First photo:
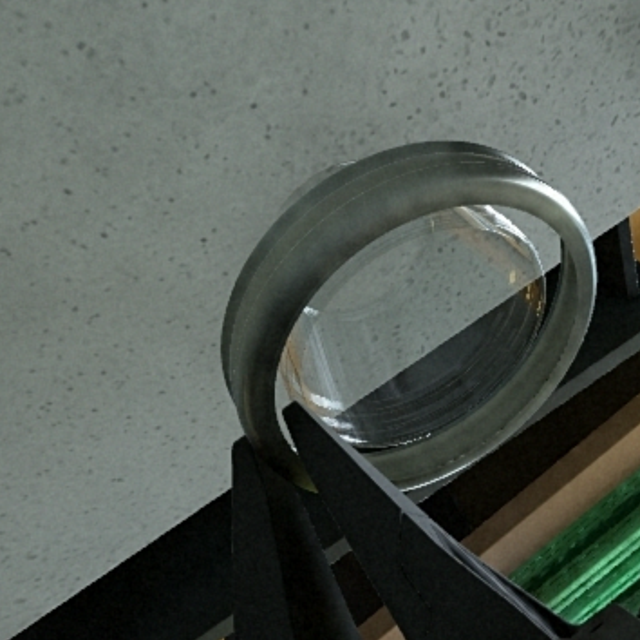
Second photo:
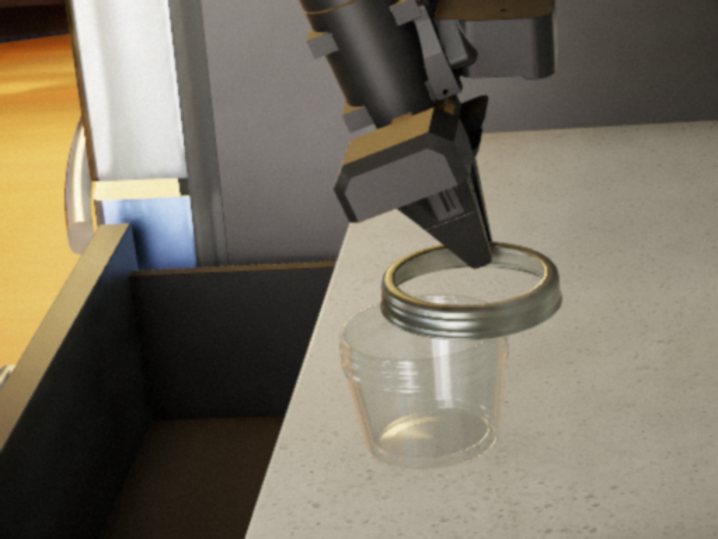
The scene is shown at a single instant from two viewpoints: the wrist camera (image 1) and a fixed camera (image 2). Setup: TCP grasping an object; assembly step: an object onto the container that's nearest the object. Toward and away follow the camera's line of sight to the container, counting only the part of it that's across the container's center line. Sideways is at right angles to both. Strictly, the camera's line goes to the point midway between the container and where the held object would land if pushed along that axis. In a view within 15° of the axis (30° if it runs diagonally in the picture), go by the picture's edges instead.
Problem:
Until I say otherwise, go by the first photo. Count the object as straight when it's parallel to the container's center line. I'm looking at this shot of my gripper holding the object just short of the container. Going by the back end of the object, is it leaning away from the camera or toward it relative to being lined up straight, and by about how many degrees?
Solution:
Toward the camera, 2°

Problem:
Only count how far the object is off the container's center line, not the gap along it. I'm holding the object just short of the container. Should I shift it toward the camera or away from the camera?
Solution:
I should shift it away from the camera.

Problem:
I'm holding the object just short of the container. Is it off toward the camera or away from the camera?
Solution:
It's off toward the camera.
